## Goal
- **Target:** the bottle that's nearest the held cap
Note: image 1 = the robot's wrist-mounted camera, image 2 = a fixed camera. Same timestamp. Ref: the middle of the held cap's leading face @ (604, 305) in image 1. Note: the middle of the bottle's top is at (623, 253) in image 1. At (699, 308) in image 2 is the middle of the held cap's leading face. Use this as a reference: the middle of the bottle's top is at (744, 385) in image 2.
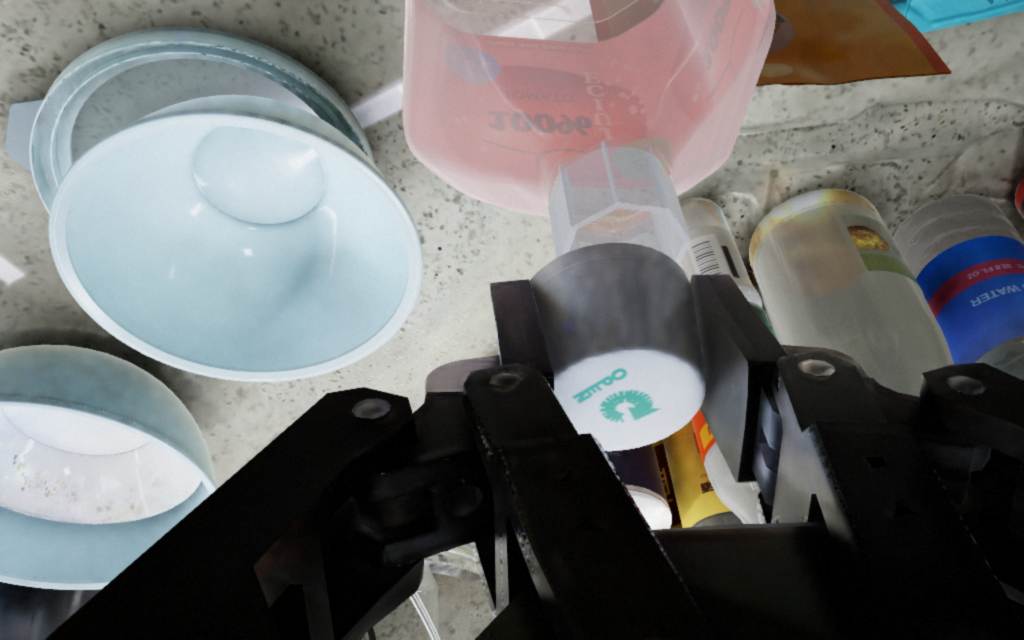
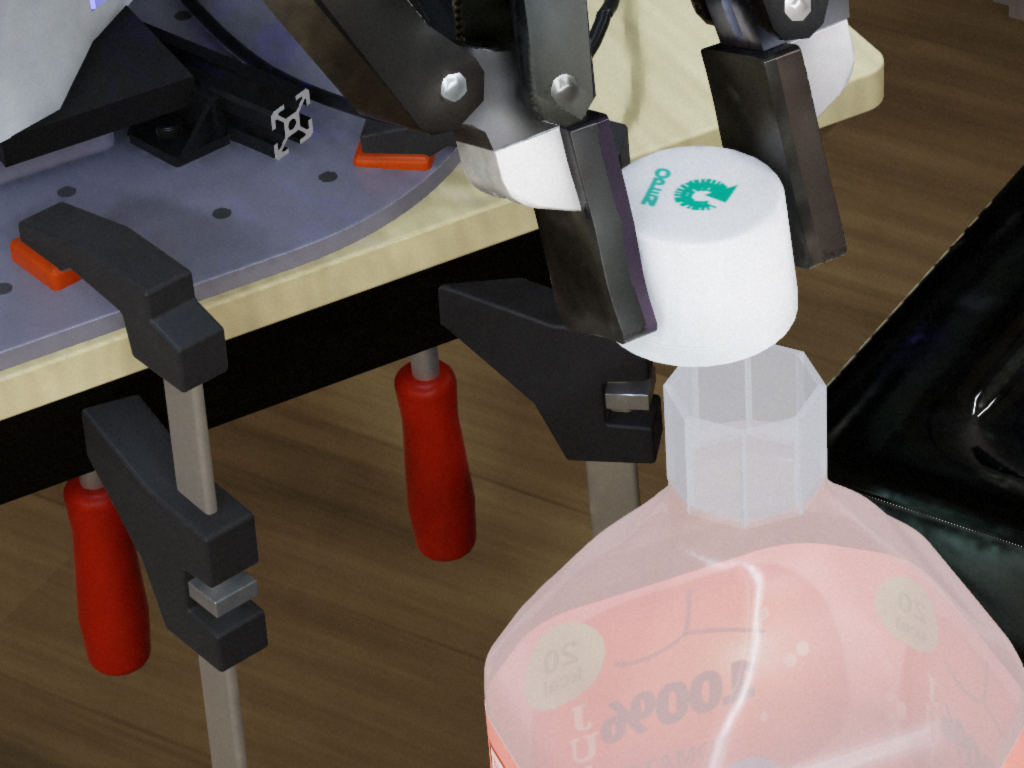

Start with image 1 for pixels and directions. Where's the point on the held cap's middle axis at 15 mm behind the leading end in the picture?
(615, 366)
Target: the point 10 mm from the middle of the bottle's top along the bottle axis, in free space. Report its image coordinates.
(631, 287)
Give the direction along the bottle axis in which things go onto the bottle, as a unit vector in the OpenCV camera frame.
[-0.08, -0.72, 0.69]
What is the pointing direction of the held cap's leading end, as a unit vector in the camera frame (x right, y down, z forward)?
[-0.06, -0.73, 0.68]
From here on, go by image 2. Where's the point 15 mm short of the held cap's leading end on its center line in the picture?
(696, 235)
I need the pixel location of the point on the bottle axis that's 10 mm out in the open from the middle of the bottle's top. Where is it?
(743, 337)
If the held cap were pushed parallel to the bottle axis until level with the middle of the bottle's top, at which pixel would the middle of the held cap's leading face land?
(702, 391)
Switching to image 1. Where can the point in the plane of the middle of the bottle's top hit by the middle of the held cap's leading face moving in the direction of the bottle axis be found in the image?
(591, 245)
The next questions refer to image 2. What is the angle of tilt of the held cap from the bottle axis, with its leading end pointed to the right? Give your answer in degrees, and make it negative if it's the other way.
0
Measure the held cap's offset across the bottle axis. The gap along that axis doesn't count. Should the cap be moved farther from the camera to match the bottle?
Yes
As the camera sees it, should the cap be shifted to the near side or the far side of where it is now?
the far side
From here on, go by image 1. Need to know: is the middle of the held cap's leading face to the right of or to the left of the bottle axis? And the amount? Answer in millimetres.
Left, 5.9 mm
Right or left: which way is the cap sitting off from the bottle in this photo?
left
